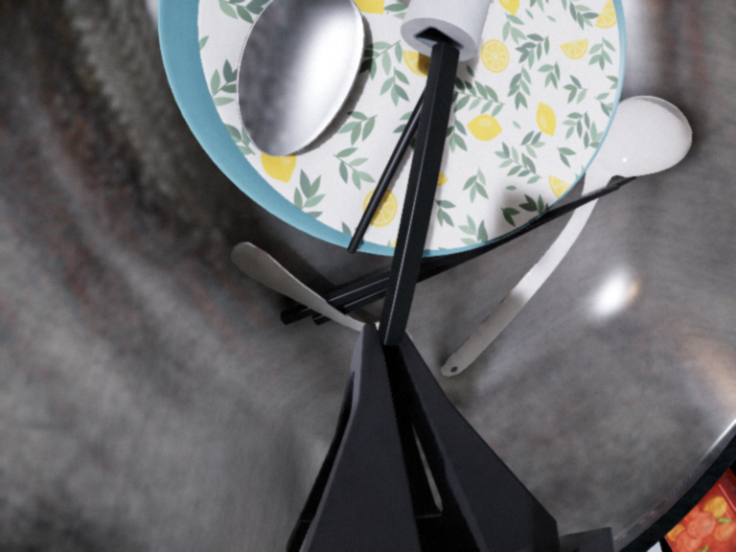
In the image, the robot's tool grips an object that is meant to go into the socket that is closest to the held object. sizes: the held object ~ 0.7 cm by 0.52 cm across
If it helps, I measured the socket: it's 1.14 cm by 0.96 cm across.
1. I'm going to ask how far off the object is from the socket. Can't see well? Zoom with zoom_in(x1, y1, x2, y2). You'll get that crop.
zoom_in(390, 10, 500, 120)
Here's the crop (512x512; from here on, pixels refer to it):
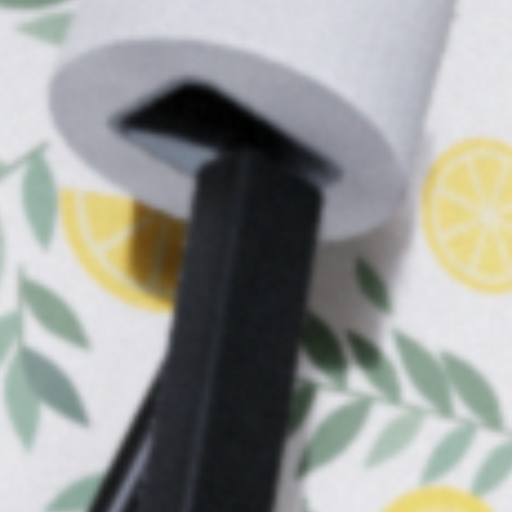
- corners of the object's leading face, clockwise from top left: (192, 160), (247, 139), (331, 187), (275, 204)
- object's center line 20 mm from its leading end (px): (215, 454)
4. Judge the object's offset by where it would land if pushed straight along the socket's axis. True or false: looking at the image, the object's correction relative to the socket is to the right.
False
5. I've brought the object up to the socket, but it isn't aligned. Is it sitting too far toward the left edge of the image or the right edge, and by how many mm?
The right edge, 3 mm
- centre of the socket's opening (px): (224, 147)
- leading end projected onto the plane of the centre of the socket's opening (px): (267, 157)
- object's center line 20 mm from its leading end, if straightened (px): (179, 437)
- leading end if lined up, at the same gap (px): (219, 163)
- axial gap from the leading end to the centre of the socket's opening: 1 mm
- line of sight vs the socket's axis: 57°
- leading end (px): (262, 173)
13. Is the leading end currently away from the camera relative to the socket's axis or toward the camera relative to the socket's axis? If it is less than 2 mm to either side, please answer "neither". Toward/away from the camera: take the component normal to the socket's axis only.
neither
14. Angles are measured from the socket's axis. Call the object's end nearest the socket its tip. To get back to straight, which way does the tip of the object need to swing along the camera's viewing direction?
Away from the camera
